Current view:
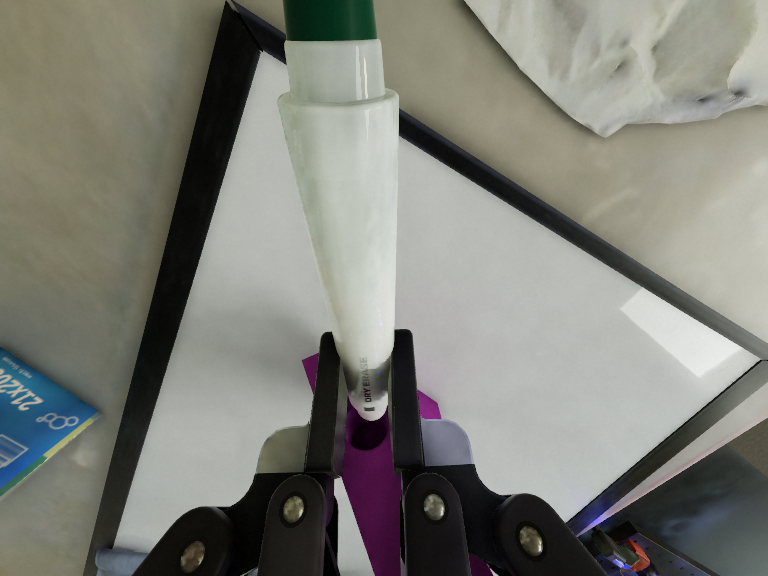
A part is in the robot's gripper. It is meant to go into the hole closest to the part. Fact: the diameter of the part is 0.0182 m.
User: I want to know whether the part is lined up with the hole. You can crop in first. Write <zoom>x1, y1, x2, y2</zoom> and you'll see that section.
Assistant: <zoom>270, 270, 480, 480</zoom>
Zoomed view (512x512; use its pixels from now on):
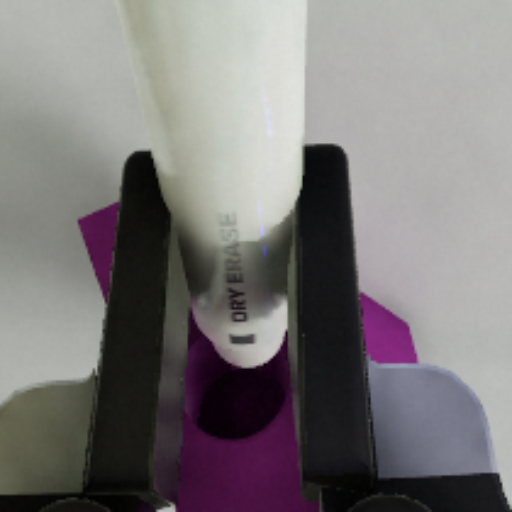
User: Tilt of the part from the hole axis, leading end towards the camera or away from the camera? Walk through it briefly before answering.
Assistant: Leading end at (248, 330)
50 mm back along its center line: (231, 172)
If it were straight, that would be at (221, 184)
The difference has a component of 10.3 px away from the camera
At about 6.85 px/mm, that's 10.3 / 6.85 = 1.5 mm
Its tail end leans asin(1.5 / 50) = 2° that way, so its leading end points towards the camera
Answer: Towards
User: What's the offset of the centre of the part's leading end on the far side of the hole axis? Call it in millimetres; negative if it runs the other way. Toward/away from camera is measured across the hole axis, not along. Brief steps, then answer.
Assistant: Leading end at (248, 330), hole at (234, 377)
Gap along the axis ≈ 1.6 mm
Pushed straight in, it lands at (248, 333)
Its miss has a component of 37.4 px away from the camera
Scale that way ≈ 5.83 px/mm
Offset = 37.4 / 5.83 = 6.4 mm
Answer: 6.4
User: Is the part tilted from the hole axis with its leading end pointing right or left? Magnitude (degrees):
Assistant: 2 degrees left
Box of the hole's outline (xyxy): [179, 321, 288, 439]
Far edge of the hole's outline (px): (222, 323)
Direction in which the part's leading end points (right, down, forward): [0.01, 0.71, 0.70]
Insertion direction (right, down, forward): [0.03, 0.69, 0.73]
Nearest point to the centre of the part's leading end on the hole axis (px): (233, 374)
